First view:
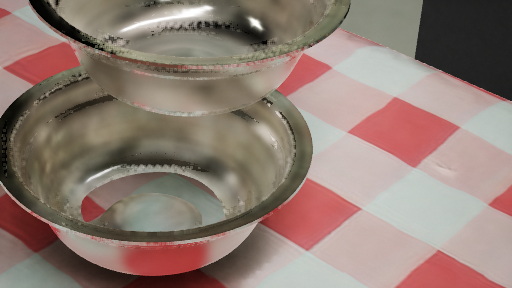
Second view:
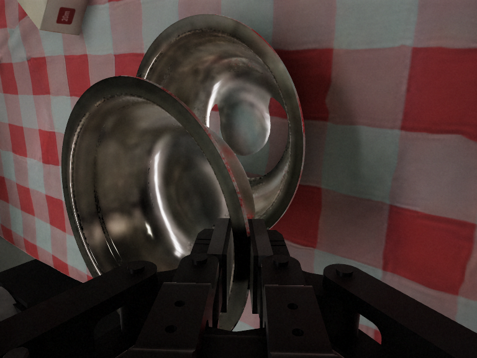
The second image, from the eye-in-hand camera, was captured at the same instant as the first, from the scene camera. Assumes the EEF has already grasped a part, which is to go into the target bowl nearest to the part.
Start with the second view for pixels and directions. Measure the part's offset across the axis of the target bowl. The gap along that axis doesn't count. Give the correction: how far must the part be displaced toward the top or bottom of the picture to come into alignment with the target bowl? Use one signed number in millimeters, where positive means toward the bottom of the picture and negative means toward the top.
-33.6 mm
